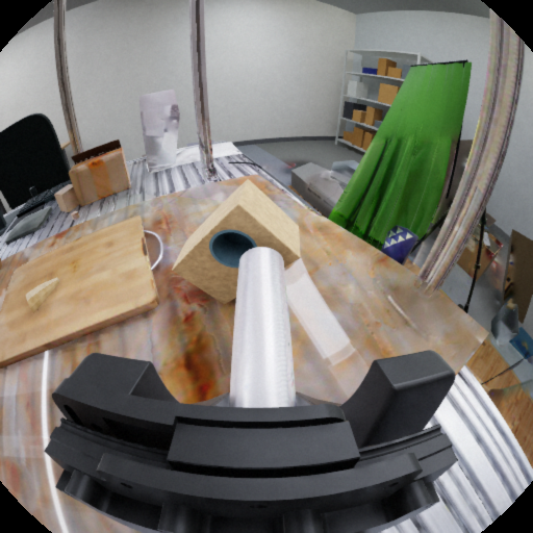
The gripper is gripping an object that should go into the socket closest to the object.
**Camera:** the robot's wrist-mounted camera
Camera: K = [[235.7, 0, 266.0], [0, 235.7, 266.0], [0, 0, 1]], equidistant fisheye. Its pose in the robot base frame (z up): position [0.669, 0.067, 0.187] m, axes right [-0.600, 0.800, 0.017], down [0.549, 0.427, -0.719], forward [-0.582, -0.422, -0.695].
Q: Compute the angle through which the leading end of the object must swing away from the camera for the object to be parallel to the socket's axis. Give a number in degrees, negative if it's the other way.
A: 0
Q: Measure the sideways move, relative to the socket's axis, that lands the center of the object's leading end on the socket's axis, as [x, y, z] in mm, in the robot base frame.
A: [15.4, -24.1, 3.5]
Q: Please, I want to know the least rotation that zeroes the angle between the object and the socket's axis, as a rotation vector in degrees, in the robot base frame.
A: [1, -1, -5]
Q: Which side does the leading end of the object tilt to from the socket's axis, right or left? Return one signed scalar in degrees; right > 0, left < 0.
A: -6
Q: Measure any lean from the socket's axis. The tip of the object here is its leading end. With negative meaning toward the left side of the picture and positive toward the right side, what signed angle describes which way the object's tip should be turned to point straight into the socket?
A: +6°
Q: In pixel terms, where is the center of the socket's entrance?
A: (233, 250)
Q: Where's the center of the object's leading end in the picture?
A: (261, 263)
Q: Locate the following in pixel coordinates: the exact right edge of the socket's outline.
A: (254, 254)
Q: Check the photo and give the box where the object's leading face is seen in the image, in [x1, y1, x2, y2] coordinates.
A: [239, 246, 283, 277]
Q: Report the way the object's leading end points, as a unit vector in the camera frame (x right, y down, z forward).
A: [-0.02, -0.71, 0.71]
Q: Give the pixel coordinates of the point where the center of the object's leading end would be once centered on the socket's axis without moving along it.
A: (230, 258)
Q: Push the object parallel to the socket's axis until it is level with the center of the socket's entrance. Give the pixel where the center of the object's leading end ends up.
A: (262, 254)
